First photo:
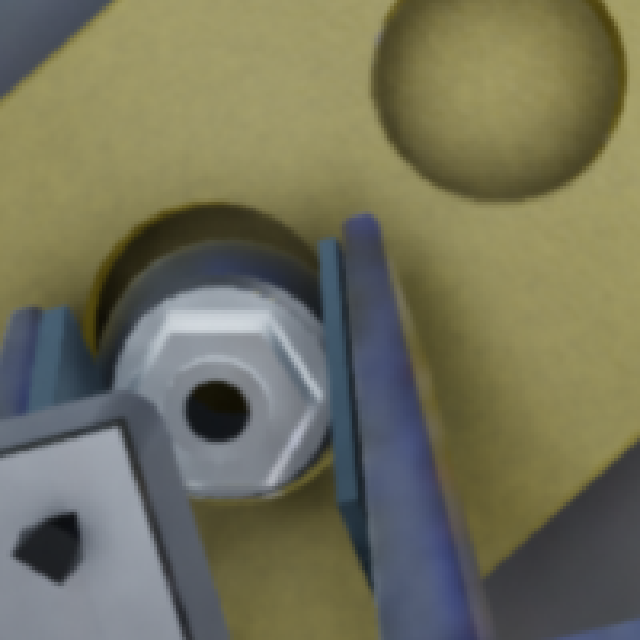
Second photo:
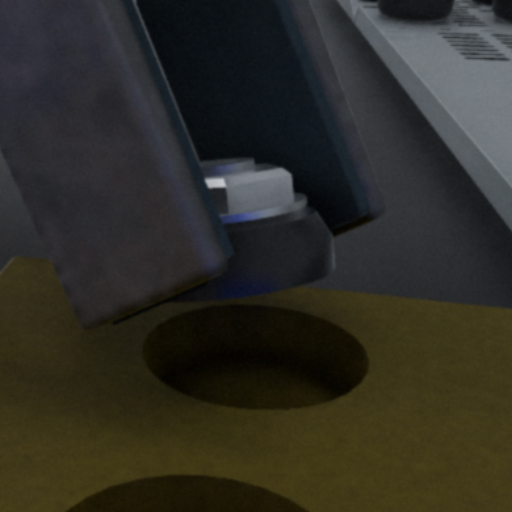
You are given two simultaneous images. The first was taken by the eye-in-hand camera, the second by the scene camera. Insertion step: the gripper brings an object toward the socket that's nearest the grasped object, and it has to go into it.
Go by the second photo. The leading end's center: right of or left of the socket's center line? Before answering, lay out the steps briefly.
Leading end at [222, 277], socket at [255, 352]
Gap along the axis ≈ 10.5 mm
Pushed straight in, it lands at [218, 348]
Its miss has a component of 36.7 px left
Scale that way ≈ 7.37 px/mm
Offset = 36.7 / 7.37 = 5.0 mm
Answer: left
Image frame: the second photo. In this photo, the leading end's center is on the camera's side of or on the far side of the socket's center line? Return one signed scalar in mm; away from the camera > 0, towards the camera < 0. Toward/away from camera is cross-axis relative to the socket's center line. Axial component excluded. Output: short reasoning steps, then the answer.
Leading end at [222, 277], socket at [255, 352]
Gap along the axis ≈ 10.5 mm
Pushed straight in, it lands at [218, 348]
Its miss has a component of 1.9 px away from the camera
Scale that way ≈ 3.38 px/mm
Offset = 1.9 / 3.38 = 0.6 mm
Answer: 0.6
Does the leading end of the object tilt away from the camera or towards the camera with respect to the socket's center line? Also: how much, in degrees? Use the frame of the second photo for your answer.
13 deg towards
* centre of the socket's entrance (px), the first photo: [210, 329]
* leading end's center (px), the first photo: [231, 365]
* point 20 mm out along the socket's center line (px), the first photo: [194, 335]
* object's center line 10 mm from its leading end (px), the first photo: [222, 395]
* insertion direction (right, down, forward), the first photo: [0.05, 0.09, 0.99]
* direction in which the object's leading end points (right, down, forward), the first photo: [0.08, -0.18, 0.98]
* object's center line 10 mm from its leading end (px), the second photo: [214, 202]
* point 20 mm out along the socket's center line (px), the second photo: [264, 213]
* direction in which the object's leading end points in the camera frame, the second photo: [0.11, 0.97, 0.20]
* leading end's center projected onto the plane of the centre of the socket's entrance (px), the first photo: [238, 361]
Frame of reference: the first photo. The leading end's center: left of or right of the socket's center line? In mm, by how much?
3.4 mm right
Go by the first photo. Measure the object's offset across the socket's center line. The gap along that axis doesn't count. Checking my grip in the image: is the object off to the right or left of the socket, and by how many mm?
Right, 3.4 mm
